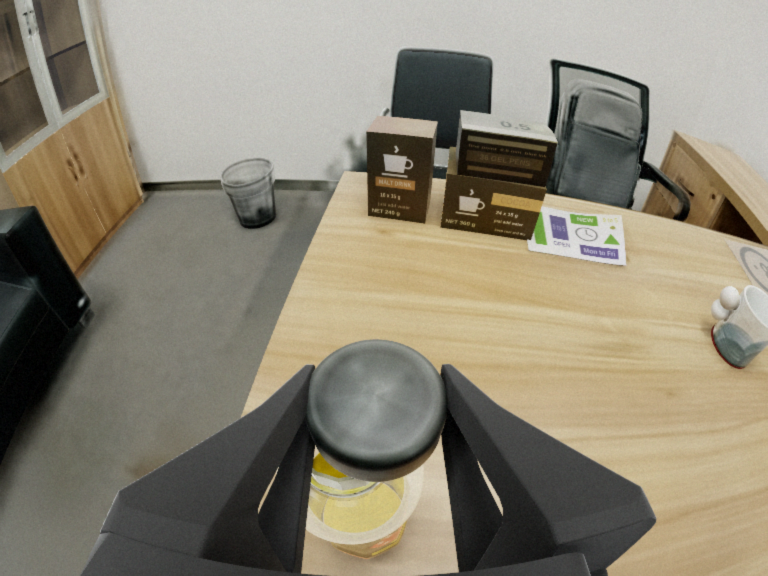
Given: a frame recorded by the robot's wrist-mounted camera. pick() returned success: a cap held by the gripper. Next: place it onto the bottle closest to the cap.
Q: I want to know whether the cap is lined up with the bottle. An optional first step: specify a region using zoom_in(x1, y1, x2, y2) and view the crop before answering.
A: zoom_in(250, 290, 520, 560)
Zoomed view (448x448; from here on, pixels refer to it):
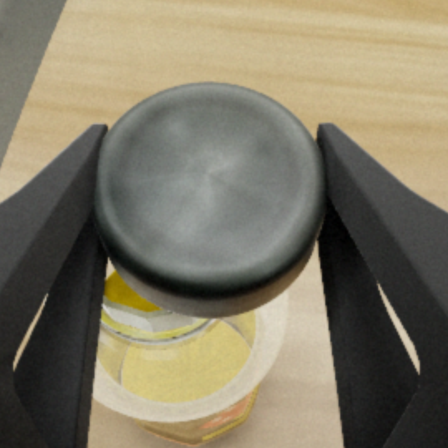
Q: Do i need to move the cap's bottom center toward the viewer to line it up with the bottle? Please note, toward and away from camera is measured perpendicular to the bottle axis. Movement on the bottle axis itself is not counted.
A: No
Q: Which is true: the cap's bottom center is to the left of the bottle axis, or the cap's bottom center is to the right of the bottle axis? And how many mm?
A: Right, 12.4 mm
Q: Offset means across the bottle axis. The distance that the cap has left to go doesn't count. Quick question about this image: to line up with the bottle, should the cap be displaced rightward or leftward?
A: It should be displaced leftward.
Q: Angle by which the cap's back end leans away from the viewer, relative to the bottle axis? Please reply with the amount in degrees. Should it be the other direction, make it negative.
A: -1
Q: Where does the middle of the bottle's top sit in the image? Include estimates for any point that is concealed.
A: (151, 240)
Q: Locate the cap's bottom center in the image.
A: (209, 214)
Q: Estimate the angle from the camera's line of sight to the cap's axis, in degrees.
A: 23 deg
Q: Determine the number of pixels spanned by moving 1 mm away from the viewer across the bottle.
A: 4.1
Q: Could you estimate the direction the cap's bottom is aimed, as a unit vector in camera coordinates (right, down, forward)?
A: [0.00, 0.68, 0.73]
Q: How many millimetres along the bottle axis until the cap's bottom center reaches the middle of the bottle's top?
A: 19.1 mm
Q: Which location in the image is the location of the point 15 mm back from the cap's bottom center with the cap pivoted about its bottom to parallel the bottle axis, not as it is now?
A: (208, 180)
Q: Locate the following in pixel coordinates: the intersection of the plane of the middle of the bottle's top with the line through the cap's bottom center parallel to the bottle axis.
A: (210, 248)
